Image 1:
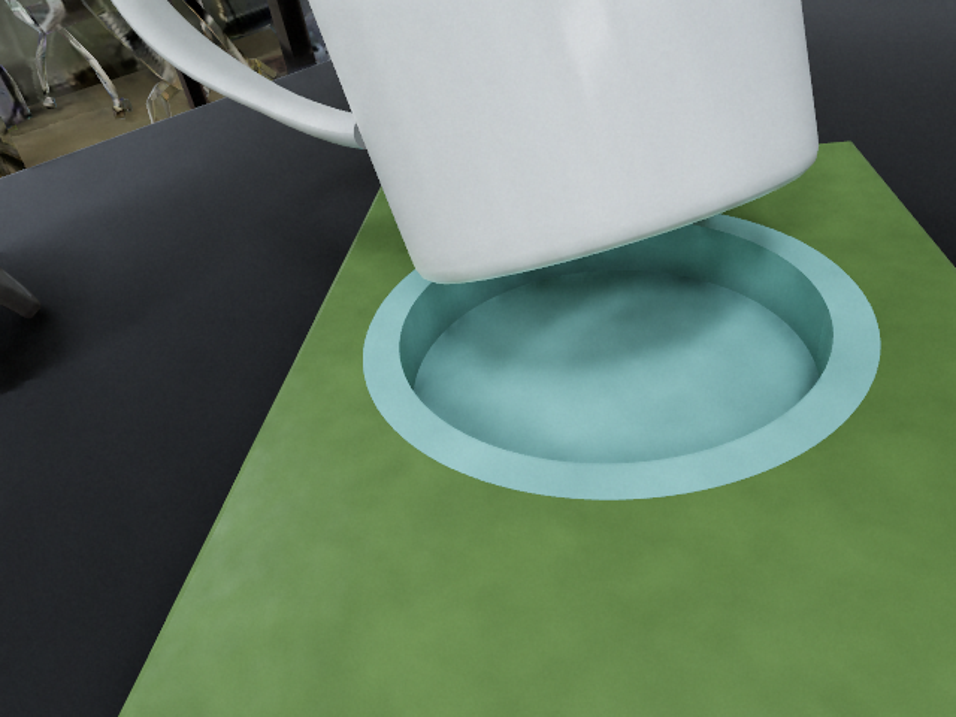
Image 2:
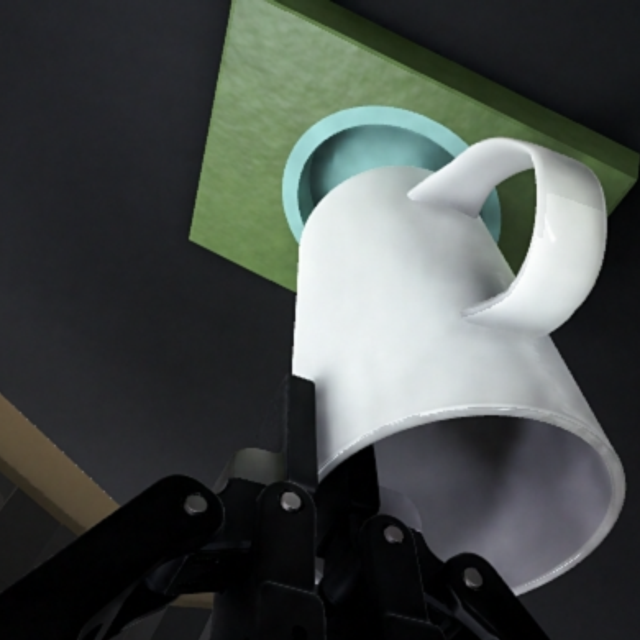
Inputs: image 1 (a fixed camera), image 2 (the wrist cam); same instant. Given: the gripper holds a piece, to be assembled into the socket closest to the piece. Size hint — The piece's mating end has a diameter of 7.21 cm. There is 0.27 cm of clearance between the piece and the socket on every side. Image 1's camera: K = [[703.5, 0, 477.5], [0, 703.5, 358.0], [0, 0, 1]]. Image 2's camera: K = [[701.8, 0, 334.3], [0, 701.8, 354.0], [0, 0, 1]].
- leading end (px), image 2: (389, 248)
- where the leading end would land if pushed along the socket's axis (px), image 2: (400, 225)
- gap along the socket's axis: 15.5 mm
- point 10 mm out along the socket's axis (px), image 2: (379, 230)
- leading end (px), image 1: (606, 222)
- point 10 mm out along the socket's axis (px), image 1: (601, 268)
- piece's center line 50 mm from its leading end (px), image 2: (408, 330)
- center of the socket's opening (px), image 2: (386, 215)
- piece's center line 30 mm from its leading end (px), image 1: (560, 51)
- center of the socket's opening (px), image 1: (603, 314)
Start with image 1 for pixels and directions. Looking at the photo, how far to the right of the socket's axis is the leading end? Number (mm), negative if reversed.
1.3
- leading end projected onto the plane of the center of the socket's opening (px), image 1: (609, 294)
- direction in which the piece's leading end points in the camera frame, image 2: [-0.07, -0.65, 0.76]
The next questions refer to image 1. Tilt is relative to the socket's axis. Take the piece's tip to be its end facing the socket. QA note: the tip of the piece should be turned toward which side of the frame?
Left
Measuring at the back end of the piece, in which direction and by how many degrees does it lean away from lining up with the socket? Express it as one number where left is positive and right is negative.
+13°
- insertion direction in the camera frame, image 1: [0.14, 0.79, 0.60]
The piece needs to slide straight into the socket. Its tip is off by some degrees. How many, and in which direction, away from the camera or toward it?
21 degrees, toward the camera.
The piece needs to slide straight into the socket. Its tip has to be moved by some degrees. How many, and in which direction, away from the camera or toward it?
21 degrees, away from the camera.
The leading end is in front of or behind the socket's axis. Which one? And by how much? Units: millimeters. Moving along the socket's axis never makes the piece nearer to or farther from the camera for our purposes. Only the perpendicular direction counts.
behind, 6.7 mm
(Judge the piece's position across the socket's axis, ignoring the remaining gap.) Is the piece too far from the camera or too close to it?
Too far from the camera, by 6.7 mm.
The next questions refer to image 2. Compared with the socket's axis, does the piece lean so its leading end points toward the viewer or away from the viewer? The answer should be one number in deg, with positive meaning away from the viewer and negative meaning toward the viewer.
14
